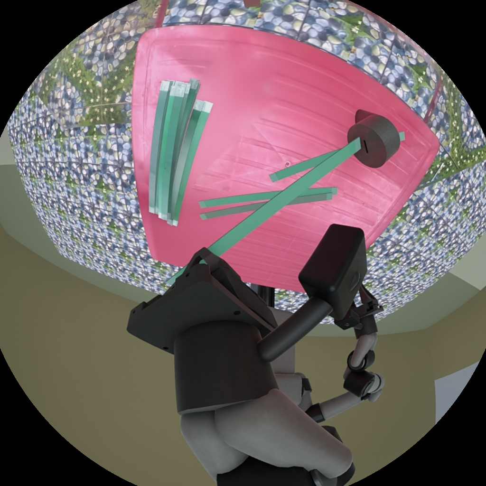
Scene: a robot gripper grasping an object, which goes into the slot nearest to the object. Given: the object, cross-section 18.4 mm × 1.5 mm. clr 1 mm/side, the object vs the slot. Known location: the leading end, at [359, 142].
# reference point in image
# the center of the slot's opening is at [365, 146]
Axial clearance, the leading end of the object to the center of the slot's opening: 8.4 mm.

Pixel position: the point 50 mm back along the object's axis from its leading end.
[339, 157]
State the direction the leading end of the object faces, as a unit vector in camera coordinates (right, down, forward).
[0.79, -0.61, -0.01]
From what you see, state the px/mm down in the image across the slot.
0.7
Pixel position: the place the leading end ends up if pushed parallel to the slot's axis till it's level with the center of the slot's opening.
[362, 140]
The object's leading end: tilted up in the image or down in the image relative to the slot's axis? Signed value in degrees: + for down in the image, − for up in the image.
0
